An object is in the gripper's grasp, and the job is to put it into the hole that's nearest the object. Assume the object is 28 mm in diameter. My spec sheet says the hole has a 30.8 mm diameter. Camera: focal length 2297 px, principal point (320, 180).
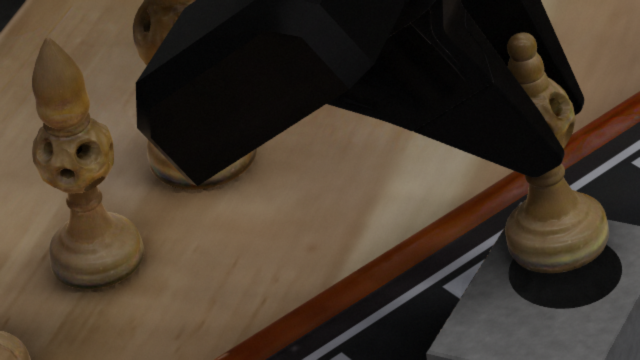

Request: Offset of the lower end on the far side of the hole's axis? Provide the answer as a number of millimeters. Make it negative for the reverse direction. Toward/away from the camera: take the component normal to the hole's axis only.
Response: 8.0
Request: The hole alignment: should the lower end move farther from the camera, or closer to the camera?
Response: Closer
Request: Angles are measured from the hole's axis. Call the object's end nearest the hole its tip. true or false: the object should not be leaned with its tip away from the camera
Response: false
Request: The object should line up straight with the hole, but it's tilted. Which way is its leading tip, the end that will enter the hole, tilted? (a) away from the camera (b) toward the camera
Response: b
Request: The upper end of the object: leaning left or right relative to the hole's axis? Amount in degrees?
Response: 6° left
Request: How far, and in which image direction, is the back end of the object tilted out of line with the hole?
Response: 6° to the left
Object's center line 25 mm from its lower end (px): (544, 170)
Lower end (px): (559, 245)
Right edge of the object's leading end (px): (609, 237)
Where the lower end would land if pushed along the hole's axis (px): (560, 252)
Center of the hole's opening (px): (565, 271)
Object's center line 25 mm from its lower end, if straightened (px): (554, 173)
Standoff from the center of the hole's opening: 2.6 mm
